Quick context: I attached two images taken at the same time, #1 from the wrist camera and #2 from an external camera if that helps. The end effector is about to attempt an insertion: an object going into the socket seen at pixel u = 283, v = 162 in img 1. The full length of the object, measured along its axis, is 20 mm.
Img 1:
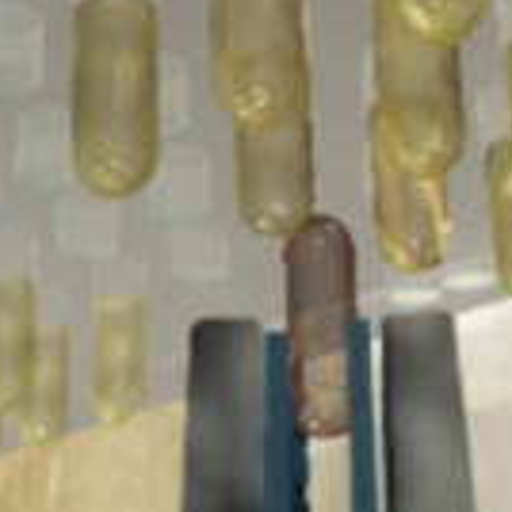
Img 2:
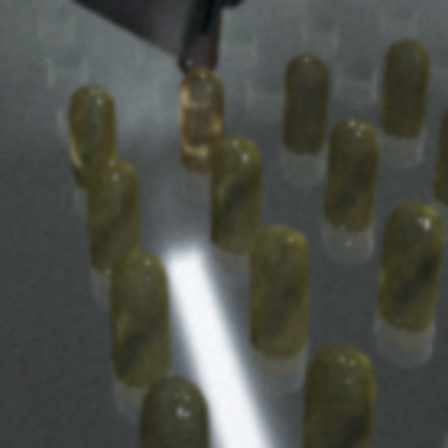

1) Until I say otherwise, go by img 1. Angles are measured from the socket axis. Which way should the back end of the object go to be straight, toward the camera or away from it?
Away from the camera, by 3.7°.
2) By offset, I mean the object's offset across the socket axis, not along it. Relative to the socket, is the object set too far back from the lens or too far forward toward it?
Too far forward toward the lens, 6 mm.
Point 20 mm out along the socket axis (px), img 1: (292, 375)
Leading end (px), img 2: (196, 75)
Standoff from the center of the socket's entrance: 7 mm
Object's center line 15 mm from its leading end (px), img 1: (325, 384)
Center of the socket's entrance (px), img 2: (175, 96)
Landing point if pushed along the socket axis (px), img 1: (313, 138)
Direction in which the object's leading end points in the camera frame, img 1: [-0.03, -0.87, 0.49]
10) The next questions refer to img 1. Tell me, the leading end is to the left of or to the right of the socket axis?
Right
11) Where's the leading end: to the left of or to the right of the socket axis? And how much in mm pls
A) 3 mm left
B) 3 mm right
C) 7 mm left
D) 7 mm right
B
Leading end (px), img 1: (317, 216)
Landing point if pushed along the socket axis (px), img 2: (196, 117)
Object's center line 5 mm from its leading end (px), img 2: (197, 47)
